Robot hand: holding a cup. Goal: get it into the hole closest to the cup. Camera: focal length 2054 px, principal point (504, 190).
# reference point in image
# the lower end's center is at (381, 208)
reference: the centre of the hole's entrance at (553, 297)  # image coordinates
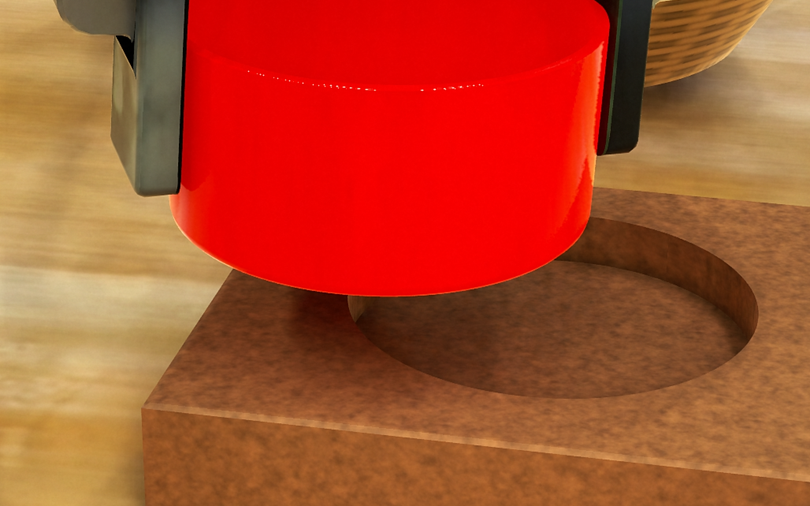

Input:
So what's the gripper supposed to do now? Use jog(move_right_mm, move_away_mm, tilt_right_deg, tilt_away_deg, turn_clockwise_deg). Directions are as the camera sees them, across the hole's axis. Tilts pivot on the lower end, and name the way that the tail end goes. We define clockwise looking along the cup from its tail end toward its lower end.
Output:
jog(30.3, 13.7, -1, 0, 0)
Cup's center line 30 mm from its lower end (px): (385, 39)
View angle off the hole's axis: 64°
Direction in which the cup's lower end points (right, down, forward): [-0.05, 0.92, 0.39]
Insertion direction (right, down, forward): [-0.03, 0.92, 0.40]
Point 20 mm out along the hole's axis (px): (557, 195)
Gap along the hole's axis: 23 mm
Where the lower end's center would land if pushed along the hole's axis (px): (380, 328)
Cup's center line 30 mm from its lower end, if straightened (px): (382, 39)
